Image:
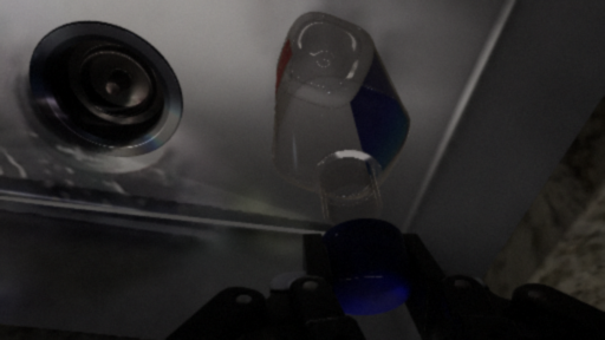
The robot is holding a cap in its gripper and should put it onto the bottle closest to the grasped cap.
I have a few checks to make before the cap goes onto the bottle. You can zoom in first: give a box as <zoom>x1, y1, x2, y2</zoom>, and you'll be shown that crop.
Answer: <zoom>260, 130, 470, 340</zoom>
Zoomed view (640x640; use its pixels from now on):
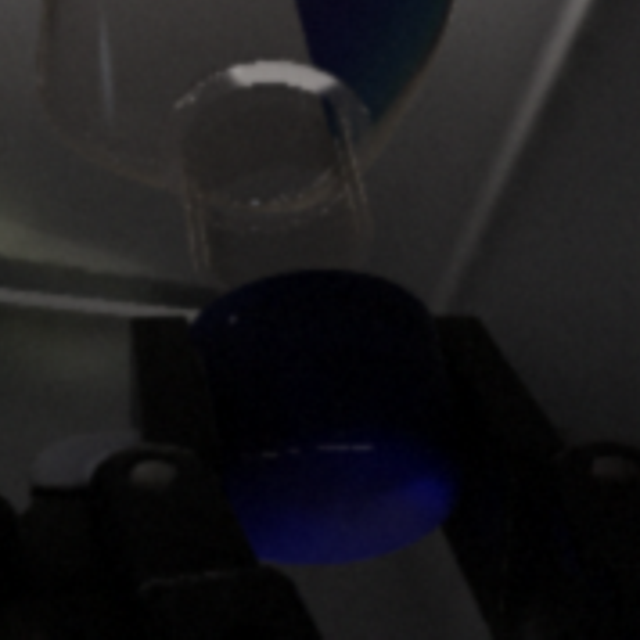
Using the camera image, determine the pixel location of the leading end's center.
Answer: x=307, y=346
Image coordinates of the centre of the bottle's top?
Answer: x=280, y=240
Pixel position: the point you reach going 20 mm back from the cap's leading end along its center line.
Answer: x=328, y=495
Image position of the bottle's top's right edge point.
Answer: x=373, y=223
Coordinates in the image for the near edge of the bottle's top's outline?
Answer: x=266, y=168
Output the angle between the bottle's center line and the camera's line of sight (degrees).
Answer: 41°
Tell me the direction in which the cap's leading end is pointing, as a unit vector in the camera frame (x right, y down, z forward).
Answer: [-0.02, -0.72, 0.70]
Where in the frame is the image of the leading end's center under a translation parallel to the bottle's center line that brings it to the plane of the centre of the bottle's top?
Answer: x=284, y=228
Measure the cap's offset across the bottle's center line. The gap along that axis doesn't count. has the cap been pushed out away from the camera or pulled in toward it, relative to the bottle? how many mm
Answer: pulled in toward the camera, 2 mm
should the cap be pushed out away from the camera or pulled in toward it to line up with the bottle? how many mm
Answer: pushed out away from the camera, 2 mm
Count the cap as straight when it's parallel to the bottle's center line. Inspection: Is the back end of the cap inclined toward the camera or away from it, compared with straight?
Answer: The back end is inclined 10° away from the camera.
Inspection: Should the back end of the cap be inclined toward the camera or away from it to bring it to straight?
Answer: The back end should be inclined 10° toward the camera.
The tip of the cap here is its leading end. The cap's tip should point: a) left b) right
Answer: a
